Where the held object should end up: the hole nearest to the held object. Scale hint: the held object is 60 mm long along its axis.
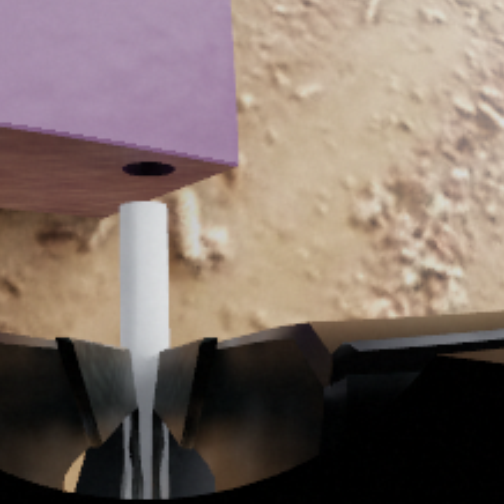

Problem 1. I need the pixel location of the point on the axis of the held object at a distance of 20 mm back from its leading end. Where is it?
(144, 328)
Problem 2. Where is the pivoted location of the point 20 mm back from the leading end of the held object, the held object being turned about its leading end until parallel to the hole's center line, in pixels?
(142, 328)
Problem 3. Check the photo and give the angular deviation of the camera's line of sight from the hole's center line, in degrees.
74°
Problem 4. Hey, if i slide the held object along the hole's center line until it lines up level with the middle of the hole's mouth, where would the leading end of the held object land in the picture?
(143, 164)
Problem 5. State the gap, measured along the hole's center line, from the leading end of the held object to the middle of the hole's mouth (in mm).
7 mm
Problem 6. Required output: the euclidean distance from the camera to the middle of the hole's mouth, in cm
10.3 cm
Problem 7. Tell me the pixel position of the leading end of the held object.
(143, 206)
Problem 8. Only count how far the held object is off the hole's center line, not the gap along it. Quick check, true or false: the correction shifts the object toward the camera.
False
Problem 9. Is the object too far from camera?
No
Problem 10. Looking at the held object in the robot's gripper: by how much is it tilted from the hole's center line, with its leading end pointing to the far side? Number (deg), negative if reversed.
1
